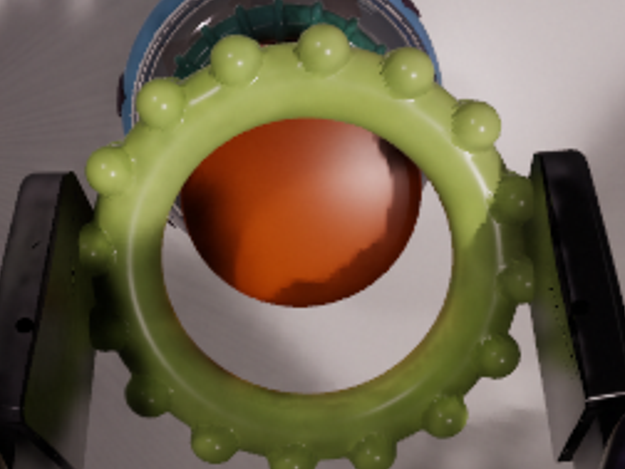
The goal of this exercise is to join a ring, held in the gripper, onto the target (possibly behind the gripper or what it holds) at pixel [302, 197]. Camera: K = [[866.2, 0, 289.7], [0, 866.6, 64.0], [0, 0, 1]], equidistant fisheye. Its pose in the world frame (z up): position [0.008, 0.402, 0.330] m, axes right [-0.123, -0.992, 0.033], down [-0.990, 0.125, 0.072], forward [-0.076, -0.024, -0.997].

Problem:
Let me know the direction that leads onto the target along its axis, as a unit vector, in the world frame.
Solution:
[0.00, 0.00, -1.00]
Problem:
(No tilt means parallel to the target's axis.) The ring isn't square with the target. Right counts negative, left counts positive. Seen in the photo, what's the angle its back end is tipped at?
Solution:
4°
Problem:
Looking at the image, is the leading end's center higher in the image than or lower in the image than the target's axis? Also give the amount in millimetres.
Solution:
lower, 6 mm
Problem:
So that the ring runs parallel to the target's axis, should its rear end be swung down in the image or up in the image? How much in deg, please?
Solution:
down, 2°
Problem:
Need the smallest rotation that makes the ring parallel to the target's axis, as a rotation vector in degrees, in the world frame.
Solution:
[3, -2, 0]
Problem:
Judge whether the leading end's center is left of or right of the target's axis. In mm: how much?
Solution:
0 mm
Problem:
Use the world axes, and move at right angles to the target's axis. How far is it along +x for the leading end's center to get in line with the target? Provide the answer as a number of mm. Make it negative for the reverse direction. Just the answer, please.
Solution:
6
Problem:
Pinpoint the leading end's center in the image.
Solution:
(308, 250)
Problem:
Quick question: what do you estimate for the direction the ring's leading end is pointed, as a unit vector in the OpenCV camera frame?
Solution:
[0.03, -0.04, 1.00]
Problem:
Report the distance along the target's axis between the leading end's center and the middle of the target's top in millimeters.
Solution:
Unclear from nearly end-on: roughly 3 to 18 mm. A look from the side would settle it.
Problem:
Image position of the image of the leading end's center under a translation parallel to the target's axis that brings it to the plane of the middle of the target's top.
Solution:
(304, 231)
